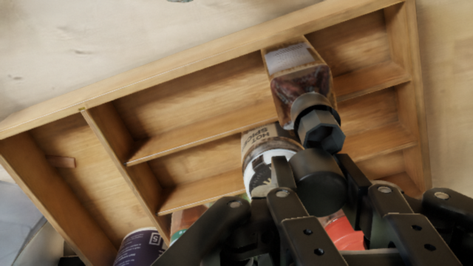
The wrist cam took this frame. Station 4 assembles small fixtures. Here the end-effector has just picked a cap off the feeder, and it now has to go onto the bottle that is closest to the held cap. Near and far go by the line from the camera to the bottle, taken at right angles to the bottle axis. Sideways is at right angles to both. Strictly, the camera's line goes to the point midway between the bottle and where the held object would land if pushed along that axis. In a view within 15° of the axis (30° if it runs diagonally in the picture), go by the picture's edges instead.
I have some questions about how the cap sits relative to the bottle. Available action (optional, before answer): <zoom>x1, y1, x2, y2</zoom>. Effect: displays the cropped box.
<zoom>230, 100, 370, 240</zoom>
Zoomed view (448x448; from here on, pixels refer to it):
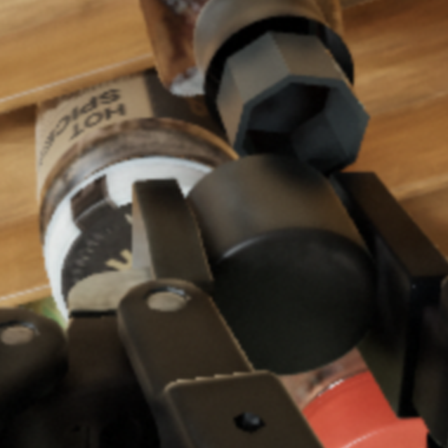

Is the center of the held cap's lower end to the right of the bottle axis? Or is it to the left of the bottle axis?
Left

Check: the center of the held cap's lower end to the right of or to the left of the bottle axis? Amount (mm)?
Left, 11.5 mm

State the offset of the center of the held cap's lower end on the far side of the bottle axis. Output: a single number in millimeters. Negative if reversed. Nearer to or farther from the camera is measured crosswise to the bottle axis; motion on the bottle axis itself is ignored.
8.2

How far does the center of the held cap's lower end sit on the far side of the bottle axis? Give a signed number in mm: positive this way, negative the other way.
8.2

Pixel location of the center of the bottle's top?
(300,133)

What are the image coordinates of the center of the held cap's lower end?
(257,223)

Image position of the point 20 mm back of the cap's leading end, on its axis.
(287,306)

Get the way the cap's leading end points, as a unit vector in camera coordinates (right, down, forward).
[-0.02, -0.49, 0.87]

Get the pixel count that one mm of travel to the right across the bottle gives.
6.5

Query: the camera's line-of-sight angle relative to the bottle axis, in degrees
33°

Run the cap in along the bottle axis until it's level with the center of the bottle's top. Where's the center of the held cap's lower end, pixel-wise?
(248,198)

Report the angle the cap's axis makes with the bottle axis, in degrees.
1°
